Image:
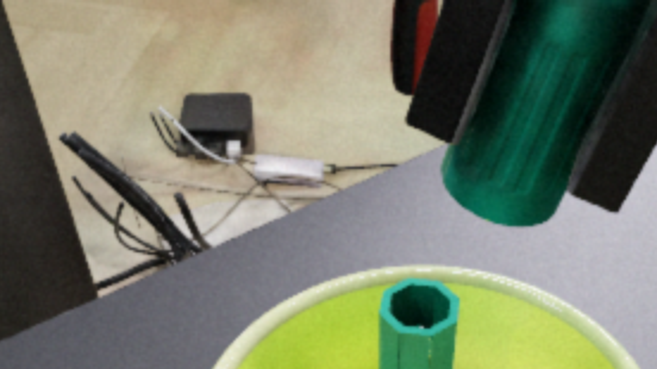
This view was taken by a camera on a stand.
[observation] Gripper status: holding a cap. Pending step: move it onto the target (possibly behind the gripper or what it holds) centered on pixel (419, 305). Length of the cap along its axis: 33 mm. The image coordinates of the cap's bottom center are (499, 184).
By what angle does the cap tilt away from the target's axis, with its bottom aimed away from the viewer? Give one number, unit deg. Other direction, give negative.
2
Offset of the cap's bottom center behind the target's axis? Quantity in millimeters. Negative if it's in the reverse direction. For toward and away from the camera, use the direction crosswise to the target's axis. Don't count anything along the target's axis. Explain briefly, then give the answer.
Bottom at (499, 184), target at (419, 305)
Gap along the axis ≈ 23.1 mm
Pushed straight on, it lands at (484, 305)
Its miss has a component of 5.7 px away from the viewer
Scale that way ≈ 4.5 px/mm
Offset = 5.7 / 4.5 = 1.3 mm
=> 1.3
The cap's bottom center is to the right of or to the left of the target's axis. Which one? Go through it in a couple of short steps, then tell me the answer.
Bottom at (499, 184), target at (419, 305)
Gap along the axis ≈ 23.1 mm
Pushed straight on, it lands at (484, 305)
Its miss has a component of 64.9 px to the right
Scale that way ≈ 6.39 px/mm
Offset = 64.9 / 6.39 = 10.2 mm
=> right
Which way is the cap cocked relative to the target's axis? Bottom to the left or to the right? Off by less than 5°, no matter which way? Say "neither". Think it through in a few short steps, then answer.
Bottom at (499, 184)
20 mm back along its center line: (554, 56)
If it were straight, that would be at (515, 47)
The difference has a component of 39.1 px to the right
At about 8.34 px/mm, that's 39.1 / 8.34 = 4.7 mm
Its back end leans asin(4.7 / 20) = 14° that way, so its bottom points to the left
=> left
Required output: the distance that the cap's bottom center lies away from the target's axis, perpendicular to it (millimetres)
10.2
